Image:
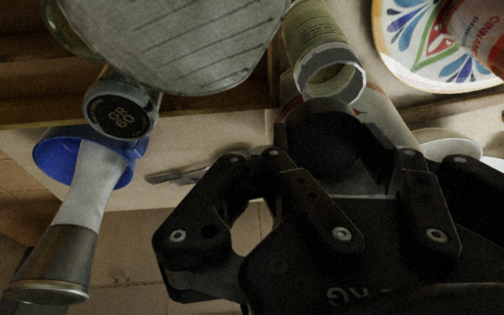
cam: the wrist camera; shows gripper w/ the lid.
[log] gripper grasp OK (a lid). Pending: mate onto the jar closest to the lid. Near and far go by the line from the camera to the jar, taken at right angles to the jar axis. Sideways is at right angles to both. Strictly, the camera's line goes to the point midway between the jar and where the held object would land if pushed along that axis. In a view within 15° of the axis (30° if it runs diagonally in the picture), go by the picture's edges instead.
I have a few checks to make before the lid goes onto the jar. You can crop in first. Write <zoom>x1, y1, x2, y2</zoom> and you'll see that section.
<zoom>230, 10, 430, 210</zoom>
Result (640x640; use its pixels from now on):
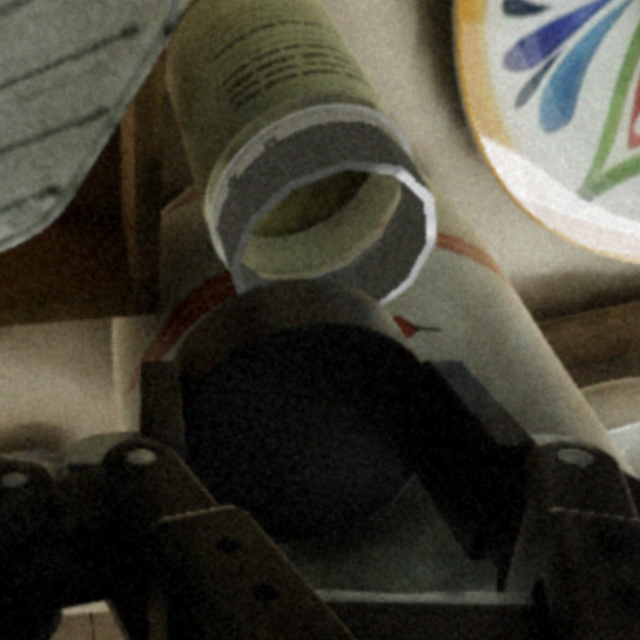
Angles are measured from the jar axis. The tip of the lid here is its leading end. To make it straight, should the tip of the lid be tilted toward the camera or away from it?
The tip should be tilted 15° toward the camera.
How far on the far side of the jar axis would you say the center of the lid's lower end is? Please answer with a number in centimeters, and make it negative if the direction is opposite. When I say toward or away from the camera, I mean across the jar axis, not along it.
0.6
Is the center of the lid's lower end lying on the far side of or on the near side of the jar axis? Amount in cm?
Far side, 0.6 cm
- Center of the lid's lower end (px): (282, 392)
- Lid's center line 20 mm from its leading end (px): (304, 445)
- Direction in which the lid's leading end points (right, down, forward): [0.01, -0.57, 0.82]
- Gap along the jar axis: 2.7 cm
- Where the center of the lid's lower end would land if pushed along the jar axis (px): (256, 309)
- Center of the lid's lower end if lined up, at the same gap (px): (370, 338)
